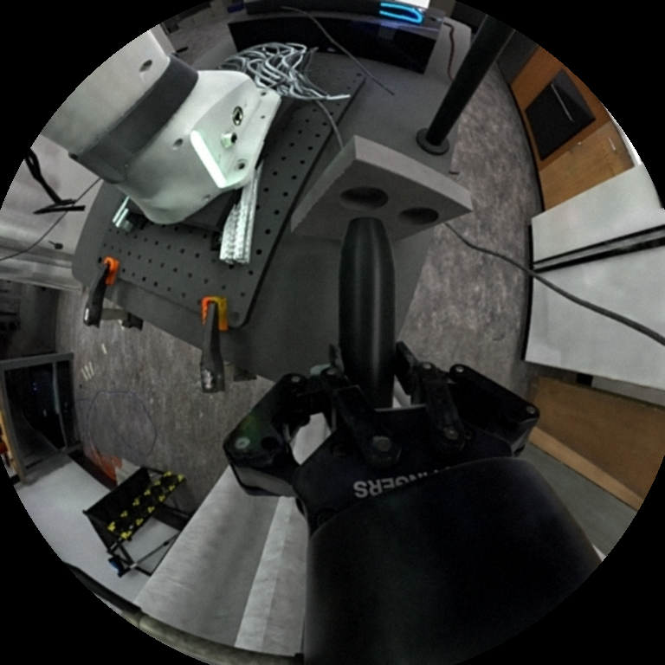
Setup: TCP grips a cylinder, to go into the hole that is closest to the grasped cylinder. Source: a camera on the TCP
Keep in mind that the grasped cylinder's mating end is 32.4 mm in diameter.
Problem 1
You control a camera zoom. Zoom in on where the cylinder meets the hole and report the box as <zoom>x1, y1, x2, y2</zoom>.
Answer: <zoom>210, 160, 480, 430</zoom>
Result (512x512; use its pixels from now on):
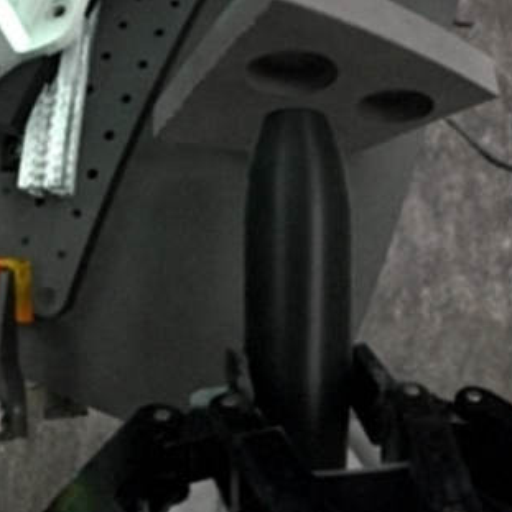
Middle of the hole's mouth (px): (291, 74)
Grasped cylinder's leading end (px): (294, 116)
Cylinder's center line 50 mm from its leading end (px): (298, 249)
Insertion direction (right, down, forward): [-0.01, -1.00, -0.02]
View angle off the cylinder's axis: 70 deg
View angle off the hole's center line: 60 deg
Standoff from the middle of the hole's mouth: 17.1 mm
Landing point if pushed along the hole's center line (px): (292, 77)
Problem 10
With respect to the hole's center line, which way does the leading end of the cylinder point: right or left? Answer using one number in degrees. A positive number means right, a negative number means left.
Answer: +1
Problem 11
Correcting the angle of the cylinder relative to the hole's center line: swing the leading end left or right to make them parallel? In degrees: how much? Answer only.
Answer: Left, 1 deg
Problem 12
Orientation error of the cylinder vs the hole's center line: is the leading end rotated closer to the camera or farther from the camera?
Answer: Closer
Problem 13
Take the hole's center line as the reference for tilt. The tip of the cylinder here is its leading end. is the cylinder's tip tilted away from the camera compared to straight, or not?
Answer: no
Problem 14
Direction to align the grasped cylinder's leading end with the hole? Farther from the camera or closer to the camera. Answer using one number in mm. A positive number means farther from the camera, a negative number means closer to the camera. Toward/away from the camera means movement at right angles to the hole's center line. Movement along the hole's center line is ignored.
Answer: -2.5
